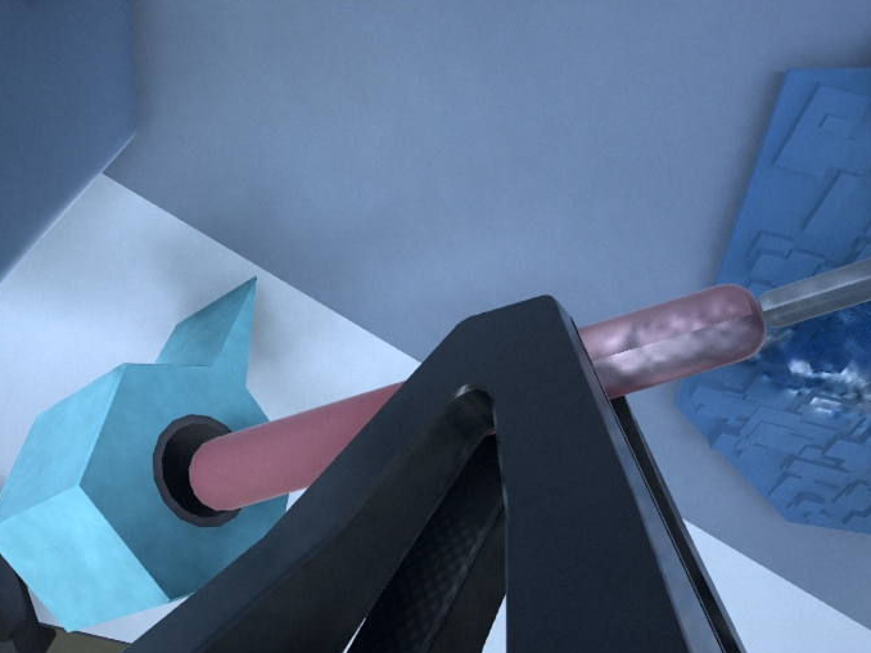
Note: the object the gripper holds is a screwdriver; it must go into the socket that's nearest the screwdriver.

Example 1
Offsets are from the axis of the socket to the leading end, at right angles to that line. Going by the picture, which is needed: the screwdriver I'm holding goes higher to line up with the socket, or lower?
higher
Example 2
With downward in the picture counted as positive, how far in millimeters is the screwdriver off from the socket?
+1.7 mm
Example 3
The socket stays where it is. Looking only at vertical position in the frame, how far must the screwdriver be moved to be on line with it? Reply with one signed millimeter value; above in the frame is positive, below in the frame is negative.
+1.7 mm
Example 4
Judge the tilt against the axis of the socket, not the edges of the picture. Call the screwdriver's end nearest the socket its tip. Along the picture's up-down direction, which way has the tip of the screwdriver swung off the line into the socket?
Upward
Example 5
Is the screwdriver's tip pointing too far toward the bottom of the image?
No
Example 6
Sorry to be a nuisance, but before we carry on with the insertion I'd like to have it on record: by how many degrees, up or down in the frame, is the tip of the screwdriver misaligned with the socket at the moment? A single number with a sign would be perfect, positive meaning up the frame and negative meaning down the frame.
+4°
